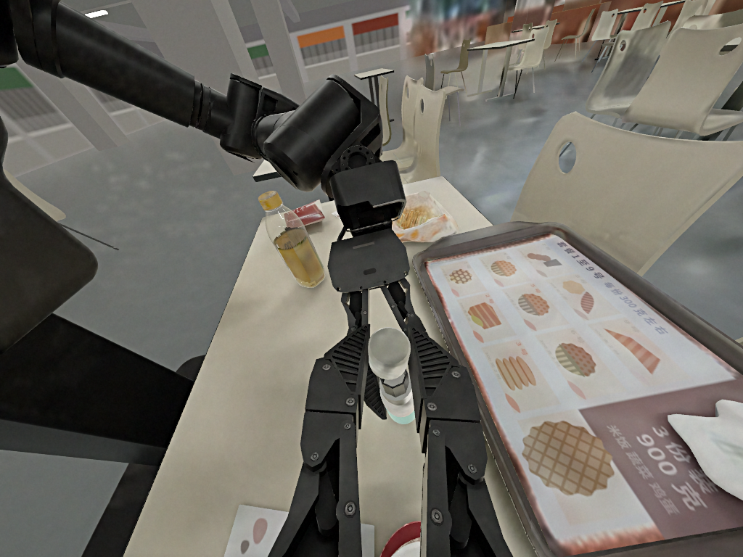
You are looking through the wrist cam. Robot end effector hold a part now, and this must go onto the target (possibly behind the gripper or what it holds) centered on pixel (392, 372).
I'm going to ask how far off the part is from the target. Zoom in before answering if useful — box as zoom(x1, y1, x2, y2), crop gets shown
zoom(350, 320, 450, 420)
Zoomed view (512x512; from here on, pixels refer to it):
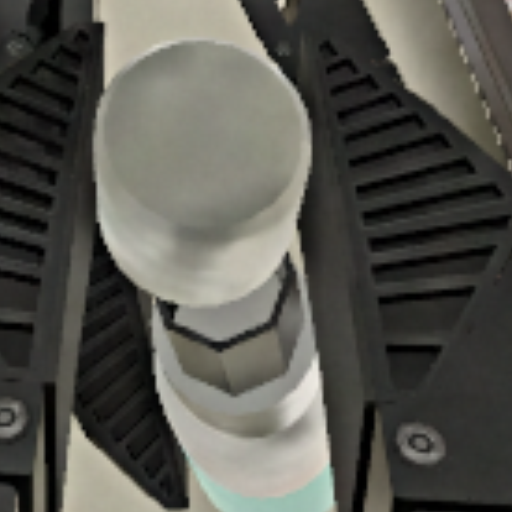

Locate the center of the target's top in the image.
(219, 271)

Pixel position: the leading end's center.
(195, 204)

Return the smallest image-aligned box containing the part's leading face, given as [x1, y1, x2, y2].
[98, 112, 294, 306]

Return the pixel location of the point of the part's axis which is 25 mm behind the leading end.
(202, 131)

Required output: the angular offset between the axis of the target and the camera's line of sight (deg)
21.6°

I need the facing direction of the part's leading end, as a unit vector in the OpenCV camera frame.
[0.02, 0.67, 0.74]

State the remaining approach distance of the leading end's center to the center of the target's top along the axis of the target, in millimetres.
20.2 mm

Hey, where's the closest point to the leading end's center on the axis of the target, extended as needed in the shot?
(204, 220)

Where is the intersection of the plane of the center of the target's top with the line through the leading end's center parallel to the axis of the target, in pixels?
(211, 255)

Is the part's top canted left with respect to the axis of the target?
no

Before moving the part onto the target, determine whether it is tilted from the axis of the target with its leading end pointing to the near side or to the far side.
far side

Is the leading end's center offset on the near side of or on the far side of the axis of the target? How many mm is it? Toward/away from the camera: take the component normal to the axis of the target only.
far side, 2.9 mm

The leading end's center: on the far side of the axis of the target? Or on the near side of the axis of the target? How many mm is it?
far side, 2.9 mm
